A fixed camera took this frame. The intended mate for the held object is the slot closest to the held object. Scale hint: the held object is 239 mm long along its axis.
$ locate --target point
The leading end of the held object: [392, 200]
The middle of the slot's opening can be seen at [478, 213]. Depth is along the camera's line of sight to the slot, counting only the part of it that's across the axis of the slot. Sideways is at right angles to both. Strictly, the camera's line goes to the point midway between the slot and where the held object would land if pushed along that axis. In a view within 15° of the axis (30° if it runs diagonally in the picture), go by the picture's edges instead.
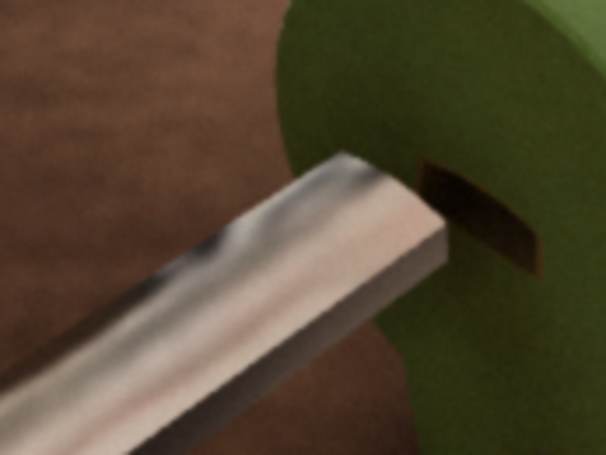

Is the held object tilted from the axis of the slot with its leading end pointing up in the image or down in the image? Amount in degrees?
0°

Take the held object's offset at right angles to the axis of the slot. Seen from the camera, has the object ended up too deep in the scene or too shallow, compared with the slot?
Too deep

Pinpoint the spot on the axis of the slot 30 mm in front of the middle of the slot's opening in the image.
[195, 419]

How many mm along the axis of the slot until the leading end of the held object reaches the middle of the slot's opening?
5 mm

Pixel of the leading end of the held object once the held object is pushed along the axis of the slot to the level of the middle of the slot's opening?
[438, 168]

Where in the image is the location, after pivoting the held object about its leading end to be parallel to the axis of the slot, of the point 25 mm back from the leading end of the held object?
[146, 369]
